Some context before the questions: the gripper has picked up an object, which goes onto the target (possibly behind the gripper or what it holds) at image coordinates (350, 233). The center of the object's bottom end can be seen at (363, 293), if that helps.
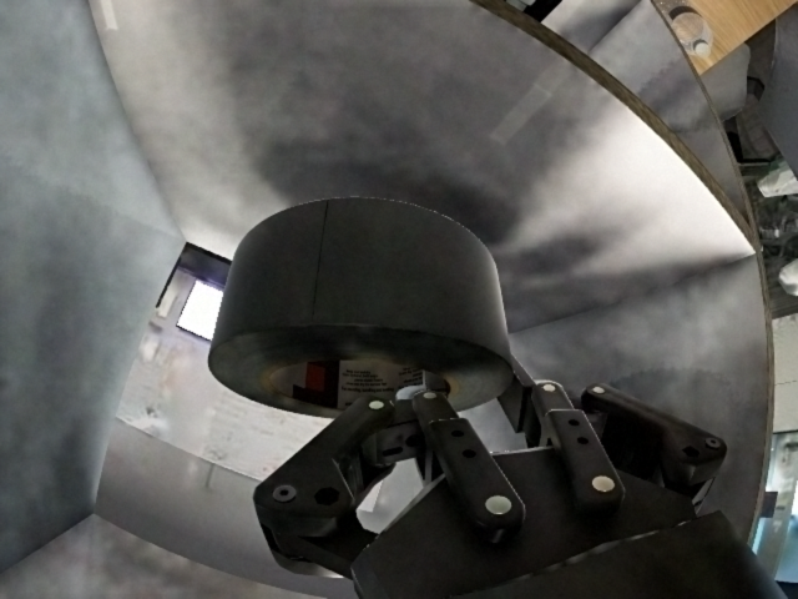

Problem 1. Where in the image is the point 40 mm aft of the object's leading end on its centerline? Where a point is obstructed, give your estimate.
(359, 372)
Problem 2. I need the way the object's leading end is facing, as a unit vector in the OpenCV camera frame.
[0.00, -0.86, 0.51]
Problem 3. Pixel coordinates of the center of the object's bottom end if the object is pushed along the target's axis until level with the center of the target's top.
(386, 231)
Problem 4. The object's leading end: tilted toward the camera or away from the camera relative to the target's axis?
away
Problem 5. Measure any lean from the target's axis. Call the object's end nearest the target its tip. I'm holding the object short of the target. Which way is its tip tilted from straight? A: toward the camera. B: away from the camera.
B
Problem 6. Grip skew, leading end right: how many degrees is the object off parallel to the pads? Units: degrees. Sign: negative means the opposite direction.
1
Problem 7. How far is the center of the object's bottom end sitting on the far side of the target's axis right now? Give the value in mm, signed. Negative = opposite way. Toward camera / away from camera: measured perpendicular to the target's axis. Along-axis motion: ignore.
-18.0
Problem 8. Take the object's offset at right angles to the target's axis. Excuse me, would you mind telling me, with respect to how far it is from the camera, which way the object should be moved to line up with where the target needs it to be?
Farther from the camera
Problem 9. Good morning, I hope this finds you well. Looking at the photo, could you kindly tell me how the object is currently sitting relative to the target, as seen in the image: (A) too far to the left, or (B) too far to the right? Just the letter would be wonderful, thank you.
B
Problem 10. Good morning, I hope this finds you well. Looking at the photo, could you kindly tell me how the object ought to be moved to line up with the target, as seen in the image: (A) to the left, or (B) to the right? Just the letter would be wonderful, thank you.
A
